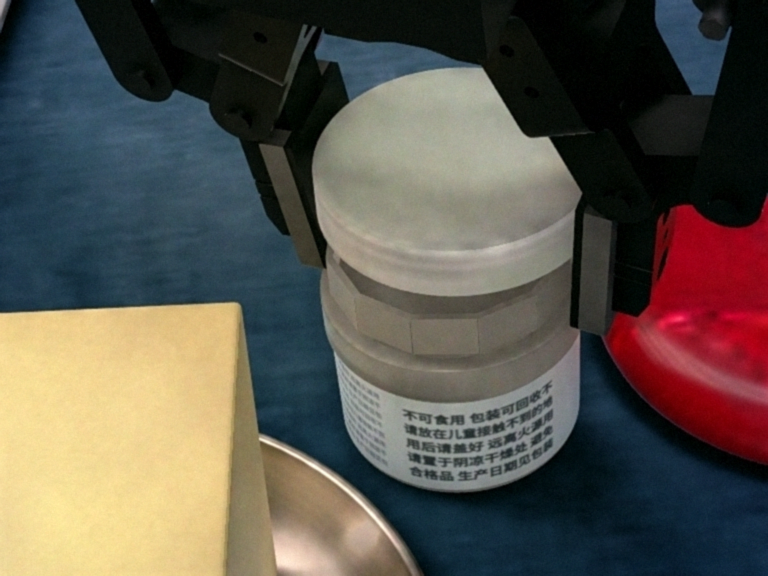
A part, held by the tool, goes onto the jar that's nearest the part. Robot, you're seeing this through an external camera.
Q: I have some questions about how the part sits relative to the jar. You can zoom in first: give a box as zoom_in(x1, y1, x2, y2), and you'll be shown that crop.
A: zoom_in(250, 40, 670, 460)
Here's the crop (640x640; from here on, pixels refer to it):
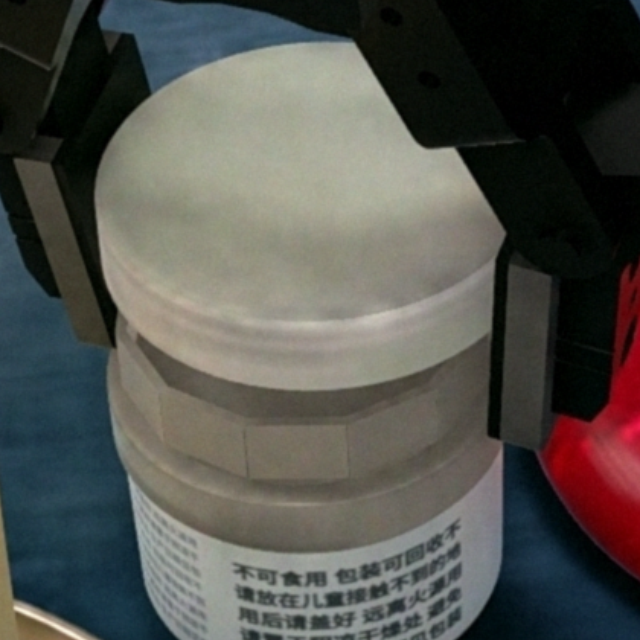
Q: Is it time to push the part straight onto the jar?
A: No. Shift the part 2.4 mm left. Then push it straight on.
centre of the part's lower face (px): [319, 242]
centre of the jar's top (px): [303, 296]
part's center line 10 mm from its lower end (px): [315, 178]
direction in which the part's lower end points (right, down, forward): [0.06, 0.73, 0.68]
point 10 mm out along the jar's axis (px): [298, 234]
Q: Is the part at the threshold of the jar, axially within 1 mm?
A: no
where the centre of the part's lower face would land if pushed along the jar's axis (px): [322, 291]
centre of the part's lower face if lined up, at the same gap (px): [299, 247]
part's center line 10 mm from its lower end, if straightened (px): [314, 179]
